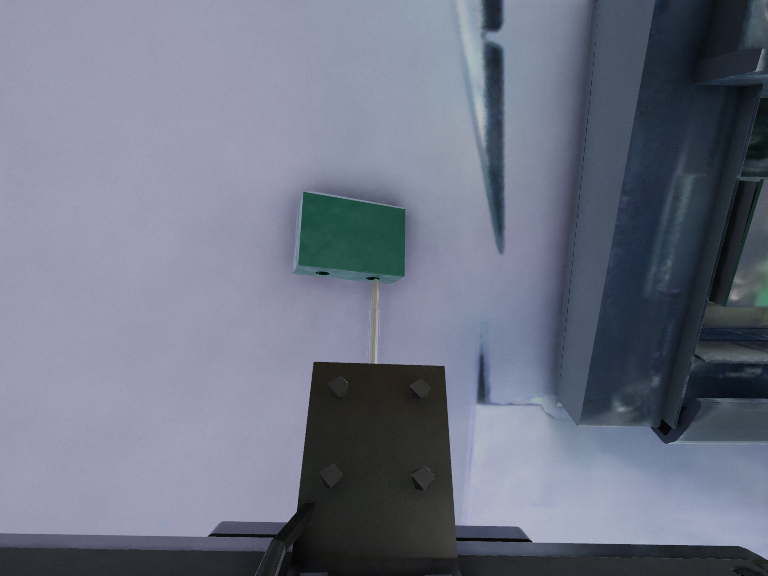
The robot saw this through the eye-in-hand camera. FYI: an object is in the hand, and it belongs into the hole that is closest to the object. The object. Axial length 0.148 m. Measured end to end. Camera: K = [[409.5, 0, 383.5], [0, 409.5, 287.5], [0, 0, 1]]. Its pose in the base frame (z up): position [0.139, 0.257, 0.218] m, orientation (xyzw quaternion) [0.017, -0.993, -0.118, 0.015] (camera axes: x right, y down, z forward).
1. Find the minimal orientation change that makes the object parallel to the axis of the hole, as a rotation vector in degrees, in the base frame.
[-13, 0, 0]
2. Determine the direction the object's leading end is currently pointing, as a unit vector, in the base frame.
[-0.01, -0.78, -0.62]
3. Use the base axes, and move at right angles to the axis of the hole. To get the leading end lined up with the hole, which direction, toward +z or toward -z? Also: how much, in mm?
Can't tell exactly from this view: somewhere between 4.0 mm -z and 6.0 mm +z. I'd look again from closer, or from another side.
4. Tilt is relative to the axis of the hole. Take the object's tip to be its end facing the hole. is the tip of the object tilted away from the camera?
yes
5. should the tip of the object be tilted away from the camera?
no
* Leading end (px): (375, 279)
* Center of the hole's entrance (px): (372, 278)
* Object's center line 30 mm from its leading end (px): (373, 341)
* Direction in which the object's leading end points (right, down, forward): [0.02, -0.91, 0.42]
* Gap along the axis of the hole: 1.0 mm
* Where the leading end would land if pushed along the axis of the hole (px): (375, 277)
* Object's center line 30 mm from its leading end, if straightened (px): (373, 344)
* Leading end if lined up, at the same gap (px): (372, 280)
